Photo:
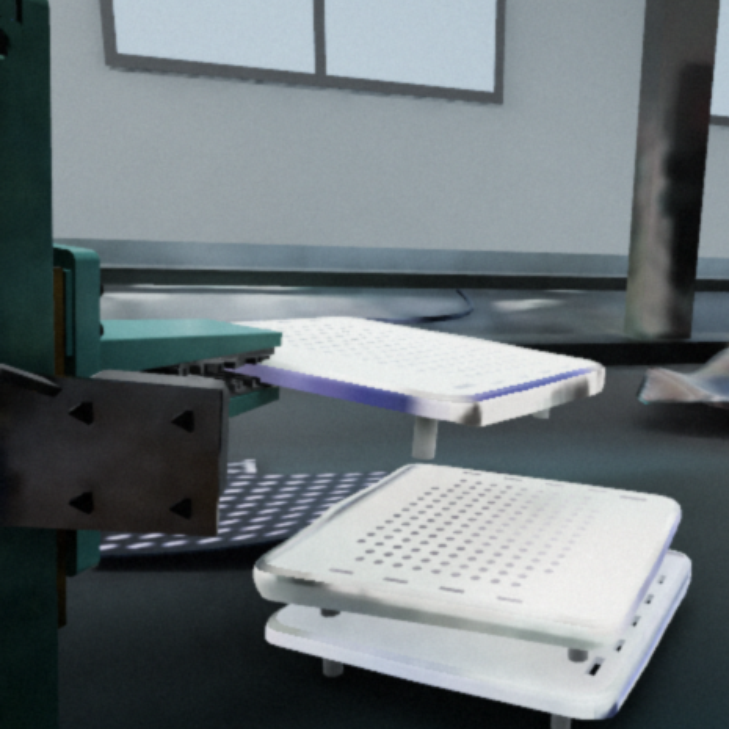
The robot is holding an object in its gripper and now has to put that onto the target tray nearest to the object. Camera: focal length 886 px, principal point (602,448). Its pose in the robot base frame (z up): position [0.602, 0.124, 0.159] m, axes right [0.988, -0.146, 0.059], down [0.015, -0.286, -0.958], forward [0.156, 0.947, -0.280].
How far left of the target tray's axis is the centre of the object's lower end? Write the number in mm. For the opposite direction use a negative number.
36.5

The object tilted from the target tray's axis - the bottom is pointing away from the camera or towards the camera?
Towards

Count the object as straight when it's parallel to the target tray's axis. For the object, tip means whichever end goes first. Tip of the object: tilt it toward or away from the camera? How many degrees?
Away, 2°

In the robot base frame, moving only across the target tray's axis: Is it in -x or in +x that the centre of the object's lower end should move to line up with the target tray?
+x

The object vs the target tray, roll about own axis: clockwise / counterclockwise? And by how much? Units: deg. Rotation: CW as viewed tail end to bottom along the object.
Clockwise, 6°

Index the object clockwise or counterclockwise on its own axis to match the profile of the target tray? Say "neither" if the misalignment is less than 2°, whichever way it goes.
Counterclockwise

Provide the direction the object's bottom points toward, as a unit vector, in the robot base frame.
[-0.08, -0.04, -1.00]

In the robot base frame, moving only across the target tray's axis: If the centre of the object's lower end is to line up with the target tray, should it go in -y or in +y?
-y

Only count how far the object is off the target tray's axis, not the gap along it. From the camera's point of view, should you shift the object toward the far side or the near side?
The near side

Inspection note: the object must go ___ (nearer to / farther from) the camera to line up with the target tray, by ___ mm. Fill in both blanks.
Nearer to, 7.1 mm

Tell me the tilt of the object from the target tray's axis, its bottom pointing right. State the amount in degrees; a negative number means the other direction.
-5

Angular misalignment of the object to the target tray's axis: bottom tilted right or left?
Left

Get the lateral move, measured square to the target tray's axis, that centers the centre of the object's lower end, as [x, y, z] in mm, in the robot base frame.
[36.7, -6.1, 0.0]

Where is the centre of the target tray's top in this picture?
(490,525)

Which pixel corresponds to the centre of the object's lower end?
(383,410)

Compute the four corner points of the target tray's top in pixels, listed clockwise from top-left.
(234,563), (405,459), (685,496), (622,628)

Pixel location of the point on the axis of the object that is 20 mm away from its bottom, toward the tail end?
(388,352)

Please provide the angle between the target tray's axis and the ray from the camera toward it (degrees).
68°

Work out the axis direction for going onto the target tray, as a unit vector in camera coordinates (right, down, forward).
[-0.06, 0.96, 0.28]

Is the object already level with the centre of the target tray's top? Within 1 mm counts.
No

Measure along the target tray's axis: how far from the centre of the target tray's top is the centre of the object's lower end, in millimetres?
39.2 mm

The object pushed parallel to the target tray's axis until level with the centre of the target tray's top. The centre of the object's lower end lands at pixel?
(384,518)

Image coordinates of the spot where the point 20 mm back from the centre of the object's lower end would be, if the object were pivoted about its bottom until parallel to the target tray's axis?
(382,352)
